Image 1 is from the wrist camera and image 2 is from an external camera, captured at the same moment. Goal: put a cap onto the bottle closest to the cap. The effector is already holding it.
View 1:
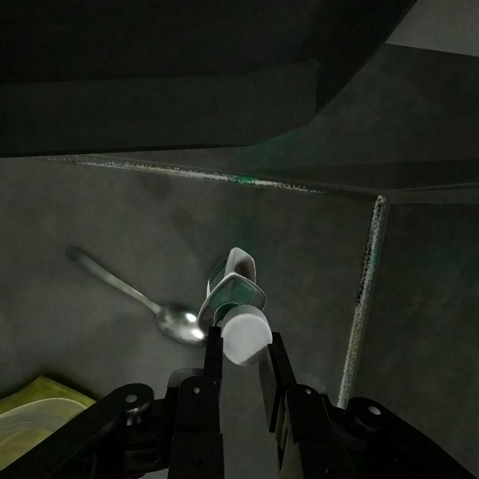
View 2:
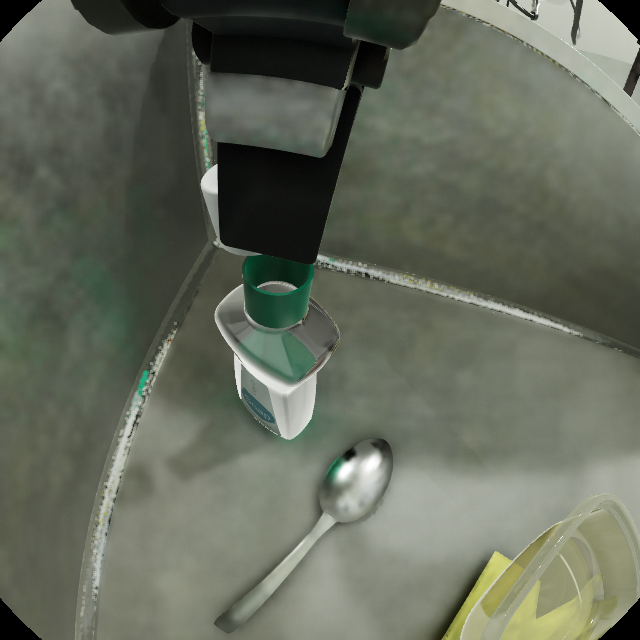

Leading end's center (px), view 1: (244, 327)
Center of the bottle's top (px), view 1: (231, 332)
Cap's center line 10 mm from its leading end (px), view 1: (245, 334)
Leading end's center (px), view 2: (258, 227)
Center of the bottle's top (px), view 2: (278, 267)
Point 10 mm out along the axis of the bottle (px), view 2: (279, 240)
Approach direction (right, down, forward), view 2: [-0.14, 0.57, 0.81]
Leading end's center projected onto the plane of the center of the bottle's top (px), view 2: (259, 250)
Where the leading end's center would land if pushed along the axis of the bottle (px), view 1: (244, 320)
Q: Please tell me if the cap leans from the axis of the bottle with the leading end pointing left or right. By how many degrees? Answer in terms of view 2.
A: 9.7° right
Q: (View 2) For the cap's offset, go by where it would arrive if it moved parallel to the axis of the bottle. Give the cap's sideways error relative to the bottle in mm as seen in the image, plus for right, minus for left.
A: -5 mm
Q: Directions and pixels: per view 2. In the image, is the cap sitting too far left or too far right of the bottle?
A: Left
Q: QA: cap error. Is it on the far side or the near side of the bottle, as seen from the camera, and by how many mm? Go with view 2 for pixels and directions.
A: Far side, 7 mm
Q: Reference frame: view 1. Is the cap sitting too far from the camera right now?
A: No
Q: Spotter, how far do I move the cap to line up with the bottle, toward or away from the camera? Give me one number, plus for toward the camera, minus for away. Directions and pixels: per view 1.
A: -6 mm
